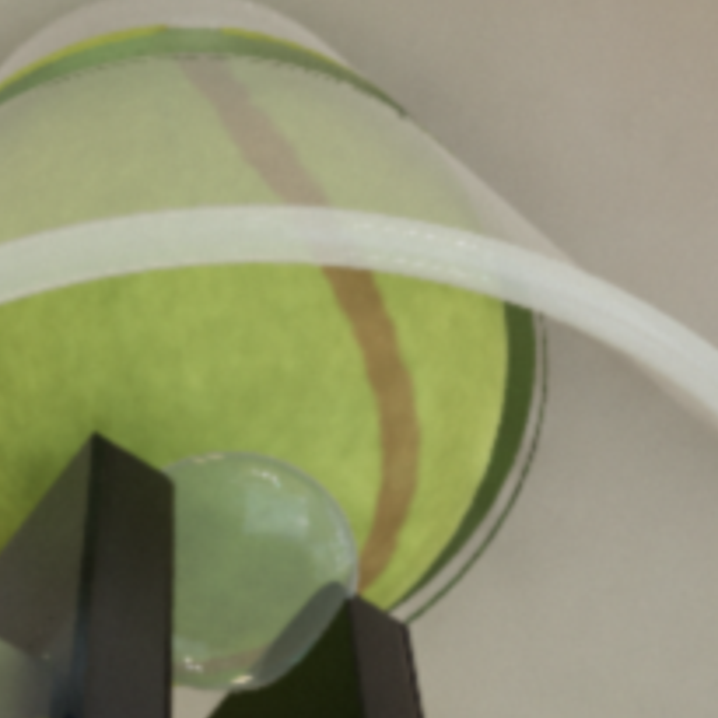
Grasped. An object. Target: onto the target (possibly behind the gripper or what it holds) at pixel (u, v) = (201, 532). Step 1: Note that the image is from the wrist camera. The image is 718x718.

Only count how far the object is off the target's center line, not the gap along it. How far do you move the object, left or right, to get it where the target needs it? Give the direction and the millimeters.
2 mm left
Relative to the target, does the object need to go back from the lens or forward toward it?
Back from the lens, 2 mm.
